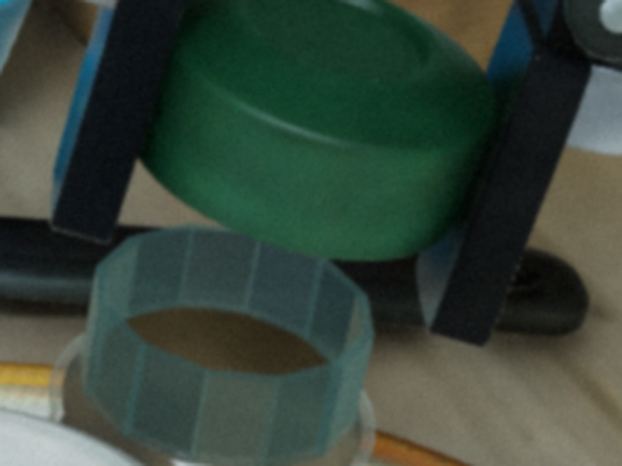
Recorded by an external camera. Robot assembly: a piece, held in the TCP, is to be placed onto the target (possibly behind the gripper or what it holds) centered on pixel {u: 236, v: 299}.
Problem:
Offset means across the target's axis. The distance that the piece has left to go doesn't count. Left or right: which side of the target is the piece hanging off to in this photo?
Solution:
right

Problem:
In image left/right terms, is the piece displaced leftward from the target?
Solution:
No

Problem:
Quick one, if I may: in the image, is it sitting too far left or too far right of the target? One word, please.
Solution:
right

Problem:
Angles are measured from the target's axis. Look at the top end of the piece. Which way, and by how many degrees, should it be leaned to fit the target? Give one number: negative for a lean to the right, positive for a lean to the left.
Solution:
+6°

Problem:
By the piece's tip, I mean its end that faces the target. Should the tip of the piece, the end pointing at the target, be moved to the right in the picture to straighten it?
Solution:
Yes

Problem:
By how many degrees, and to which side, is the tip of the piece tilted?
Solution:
6° to the left

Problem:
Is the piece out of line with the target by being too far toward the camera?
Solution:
Yes

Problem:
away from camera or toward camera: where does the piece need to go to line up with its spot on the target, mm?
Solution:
away from camera, 3 mm

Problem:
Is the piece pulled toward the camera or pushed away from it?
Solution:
pulled

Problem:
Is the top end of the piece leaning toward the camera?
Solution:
No

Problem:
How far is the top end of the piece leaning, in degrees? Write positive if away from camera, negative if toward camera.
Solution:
+3°
